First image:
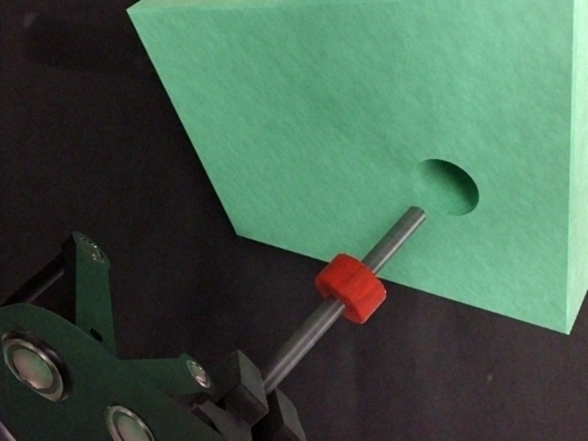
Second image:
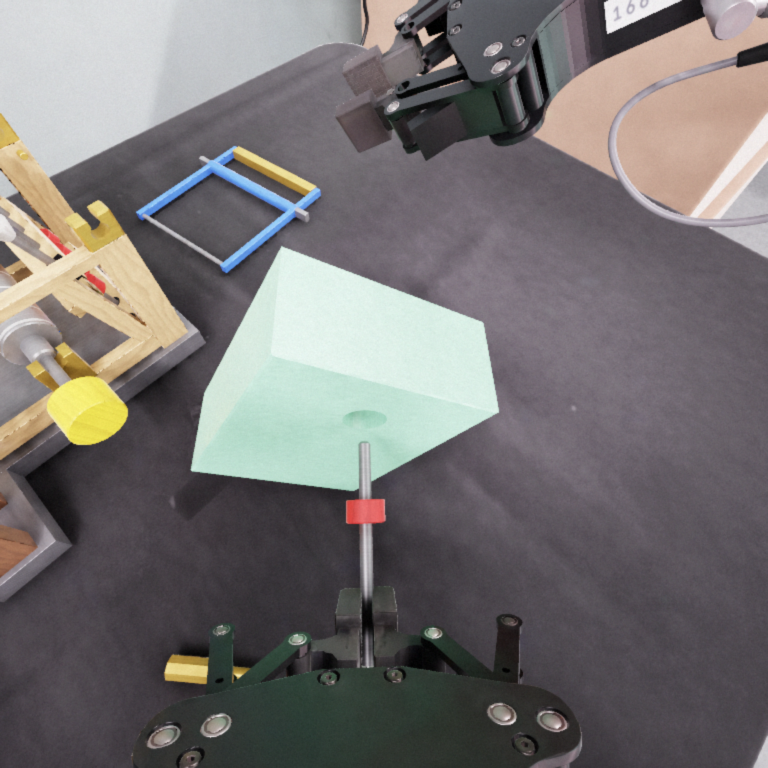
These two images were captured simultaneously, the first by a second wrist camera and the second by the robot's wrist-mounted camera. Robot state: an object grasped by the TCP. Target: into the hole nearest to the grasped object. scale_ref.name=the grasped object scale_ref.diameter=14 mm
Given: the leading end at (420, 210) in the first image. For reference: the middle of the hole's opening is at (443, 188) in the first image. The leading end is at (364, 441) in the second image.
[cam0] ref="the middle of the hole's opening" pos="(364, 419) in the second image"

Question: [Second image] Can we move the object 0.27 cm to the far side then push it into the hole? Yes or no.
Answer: No. That move goes the wrong way. Tilt the object's back end 14.2° to the near side, pivoting on its leading end. Shift the object 0.27 cm to the near side. Then push it straight in.
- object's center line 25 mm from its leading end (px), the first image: (350, 288)
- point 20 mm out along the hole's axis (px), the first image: (404, 246)
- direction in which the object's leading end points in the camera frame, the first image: [0.68, -0.68, 0.29]
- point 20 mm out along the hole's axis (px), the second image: (365, 471)
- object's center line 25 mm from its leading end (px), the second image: (365, 511)
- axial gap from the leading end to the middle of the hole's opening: 0.76 cm
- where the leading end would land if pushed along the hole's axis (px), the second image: (363, 422)
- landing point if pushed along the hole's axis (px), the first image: (434, 190)
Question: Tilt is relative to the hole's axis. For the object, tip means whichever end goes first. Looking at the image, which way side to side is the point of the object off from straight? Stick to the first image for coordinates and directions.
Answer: Right
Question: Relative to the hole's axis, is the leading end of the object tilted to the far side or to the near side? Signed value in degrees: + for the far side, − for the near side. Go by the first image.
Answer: -12.5
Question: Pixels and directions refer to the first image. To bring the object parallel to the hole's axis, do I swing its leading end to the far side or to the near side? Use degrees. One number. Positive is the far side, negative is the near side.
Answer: 12.5
